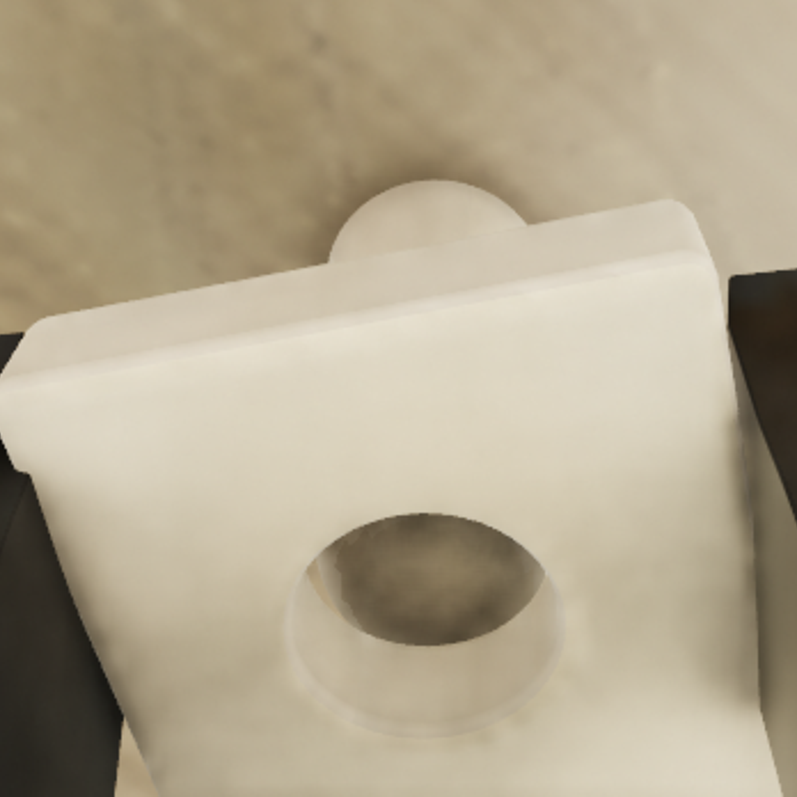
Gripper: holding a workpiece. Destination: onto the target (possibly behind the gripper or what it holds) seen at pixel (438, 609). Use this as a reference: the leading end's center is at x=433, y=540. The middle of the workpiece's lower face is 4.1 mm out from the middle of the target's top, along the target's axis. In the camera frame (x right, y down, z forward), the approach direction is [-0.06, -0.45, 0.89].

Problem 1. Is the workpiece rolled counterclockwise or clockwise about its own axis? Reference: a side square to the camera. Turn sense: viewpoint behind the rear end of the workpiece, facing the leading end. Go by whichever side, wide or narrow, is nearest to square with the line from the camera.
Counterclockwise

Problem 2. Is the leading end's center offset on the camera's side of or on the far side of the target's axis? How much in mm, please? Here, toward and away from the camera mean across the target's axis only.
Camera's side, 9.3 mm

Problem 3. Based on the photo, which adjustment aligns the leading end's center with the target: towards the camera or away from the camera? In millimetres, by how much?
Away, 9.3 mm

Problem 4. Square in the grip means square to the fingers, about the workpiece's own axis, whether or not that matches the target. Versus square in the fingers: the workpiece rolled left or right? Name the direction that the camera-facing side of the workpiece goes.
Left
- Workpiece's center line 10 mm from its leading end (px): x=431, y=630
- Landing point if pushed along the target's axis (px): x=433, y=508
